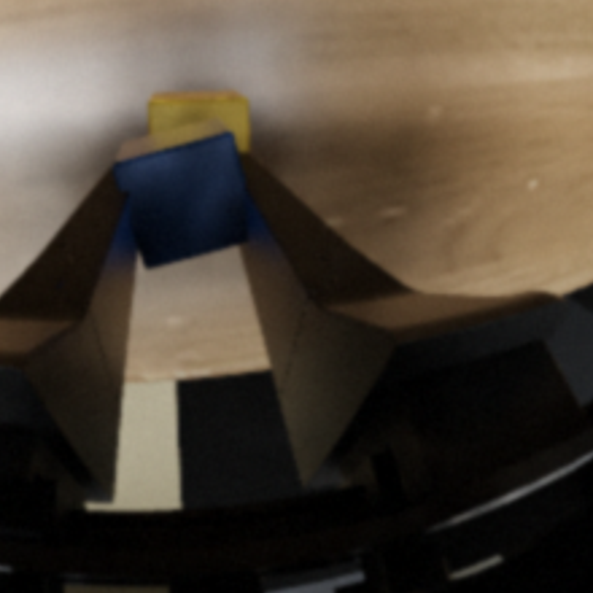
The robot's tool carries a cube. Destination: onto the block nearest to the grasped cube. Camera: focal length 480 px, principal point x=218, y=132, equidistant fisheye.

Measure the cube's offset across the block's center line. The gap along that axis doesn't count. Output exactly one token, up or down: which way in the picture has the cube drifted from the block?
down
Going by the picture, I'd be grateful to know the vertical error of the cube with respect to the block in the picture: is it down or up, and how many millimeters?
Down, 4.8 mm
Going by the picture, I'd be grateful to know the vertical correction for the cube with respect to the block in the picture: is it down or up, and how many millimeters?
Up, 4.8 mm
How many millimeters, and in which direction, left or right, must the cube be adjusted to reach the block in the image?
4.8 mm, right
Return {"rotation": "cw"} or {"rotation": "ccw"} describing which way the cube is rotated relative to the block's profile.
{"rotation": "ccw"}
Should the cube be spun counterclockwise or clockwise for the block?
Clockwise
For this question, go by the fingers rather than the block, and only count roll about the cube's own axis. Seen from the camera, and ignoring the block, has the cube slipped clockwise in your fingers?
No
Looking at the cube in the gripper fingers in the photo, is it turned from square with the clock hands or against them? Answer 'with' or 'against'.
against
